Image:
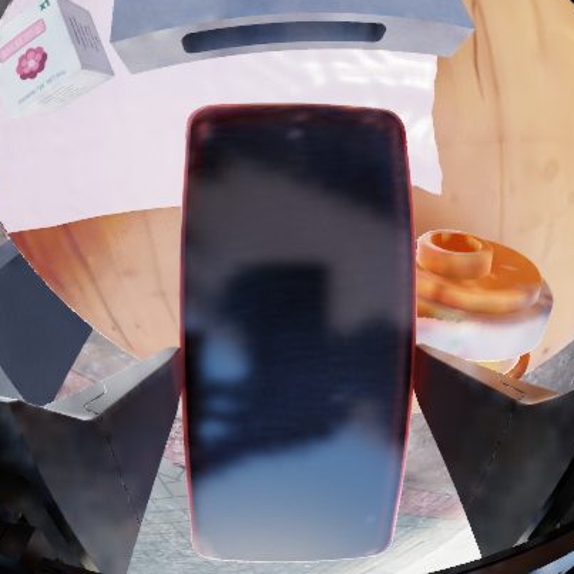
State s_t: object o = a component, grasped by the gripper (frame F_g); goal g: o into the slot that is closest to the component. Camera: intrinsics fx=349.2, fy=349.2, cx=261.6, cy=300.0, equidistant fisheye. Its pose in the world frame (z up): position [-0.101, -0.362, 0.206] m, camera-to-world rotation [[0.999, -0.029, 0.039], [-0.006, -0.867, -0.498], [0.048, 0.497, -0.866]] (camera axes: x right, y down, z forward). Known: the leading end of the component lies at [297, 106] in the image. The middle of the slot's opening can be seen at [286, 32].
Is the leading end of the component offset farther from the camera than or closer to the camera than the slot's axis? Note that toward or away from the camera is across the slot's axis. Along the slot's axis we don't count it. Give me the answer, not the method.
Farther
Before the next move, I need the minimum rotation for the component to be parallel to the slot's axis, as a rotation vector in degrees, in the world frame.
[3, 4, 6]
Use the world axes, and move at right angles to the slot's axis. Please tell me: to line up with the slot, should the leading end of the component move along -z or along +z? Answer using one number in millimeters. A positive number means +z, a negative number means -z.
4.6
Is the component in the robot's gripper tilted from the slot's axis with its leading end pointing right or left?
Right
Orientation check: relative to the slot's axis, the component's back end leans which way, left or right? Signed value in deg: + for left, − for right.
7
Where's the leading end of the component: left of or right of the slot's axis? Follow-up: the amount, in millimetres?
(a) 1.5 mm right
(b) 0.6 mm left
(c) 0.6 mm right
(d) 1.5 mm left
d
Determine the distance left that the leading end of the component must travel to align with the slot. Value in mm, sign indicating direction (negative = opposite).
-1.5
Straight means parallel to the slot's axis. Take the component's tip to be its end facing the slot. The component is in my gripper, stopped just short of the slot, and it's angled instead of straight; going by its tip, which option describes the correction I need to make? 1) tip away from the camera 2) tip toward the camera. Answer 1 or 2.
2
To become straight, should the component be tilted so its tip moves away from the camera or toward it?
It should be tilted so its tip moves toward the camera.
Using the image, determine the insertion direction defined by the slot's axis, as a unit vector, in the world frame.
[-0.09, 0.89, -0.45]
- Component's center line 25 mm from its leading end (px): [298, 168]
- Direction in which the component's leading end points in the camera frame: [0.00, -1.00, 0.00]
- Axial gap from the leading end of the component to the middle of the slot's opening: 32.3 mm
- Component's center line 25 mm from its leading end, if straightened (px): [307, 169]
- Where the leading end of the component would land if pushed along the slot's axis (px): [284, 40]
